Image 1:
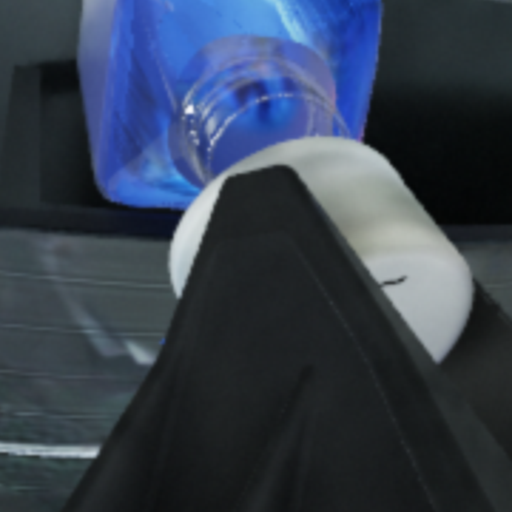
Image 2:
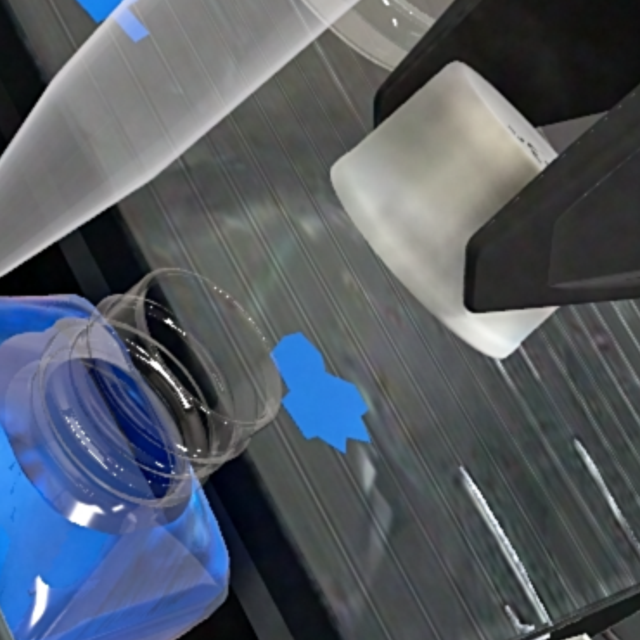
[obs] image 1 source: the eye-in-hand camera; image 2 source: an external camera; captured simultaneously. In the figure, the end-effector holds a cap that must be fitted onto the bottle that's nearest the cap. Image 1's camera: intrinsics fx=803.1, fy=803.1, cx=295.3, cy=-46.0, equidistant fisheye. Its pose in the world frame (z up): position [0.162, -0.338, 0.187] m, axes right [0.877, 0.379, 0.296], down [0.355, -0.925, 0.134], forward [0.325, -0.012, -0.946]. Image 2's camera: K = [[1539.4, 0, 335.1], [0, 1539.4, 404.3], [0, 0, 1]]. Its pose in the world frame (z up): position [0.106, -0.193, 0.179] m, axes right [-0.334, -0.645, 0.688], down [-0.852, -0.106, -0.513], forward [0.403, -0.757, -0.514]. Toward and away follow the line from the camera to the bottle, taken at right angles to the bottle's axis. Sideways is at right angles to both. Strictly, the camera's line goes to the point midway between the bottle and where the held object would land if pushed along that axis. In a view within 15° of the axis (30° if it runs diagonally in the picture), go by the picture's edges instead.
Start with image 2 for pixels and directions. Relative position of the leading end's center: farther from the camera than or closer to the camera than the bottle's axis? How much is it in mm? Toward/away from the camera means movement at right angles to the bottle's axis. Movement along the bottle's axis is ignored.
Closer, 7.4 mm

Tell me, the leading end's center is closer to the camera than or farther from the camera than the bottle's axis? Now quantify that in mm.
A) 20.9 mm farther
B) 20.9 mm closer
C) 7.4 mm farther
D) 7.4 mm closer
D

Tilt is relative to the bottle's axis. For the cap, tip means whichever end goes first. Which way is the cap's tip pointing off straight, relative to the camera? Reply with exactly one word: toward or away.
toward

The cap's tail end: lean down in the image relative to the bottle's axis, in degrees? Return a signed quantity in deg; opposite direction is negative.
-4

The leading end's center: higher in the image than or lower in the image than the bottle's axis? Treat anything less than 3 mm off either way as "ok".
Lower
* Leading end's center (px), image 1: (290, 239)
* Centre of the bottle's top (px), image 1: (281, 162)
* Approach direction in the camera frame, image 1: [-0.30, -0.13, 0.95]
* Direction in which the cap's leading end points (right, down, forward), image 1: [-0.38, -0.35, 0.85]
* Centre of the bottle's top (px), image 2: (213, 345)
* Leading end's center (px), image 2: (419, 262)
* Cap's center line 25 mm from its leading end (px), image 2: (538, 153)
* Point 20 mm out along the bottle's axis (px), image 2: (289, 282)
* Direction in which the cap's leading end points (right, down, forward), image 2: [-0.71, 0.64, 0.30]
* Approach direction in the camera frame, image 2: [-0.69, 0.51, 0.51]
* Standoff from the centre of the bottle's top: 44.8 mm
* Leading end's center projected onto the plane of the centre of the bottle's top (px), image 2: (233, 407)
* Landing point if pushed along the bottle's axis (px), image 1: (228, 143)
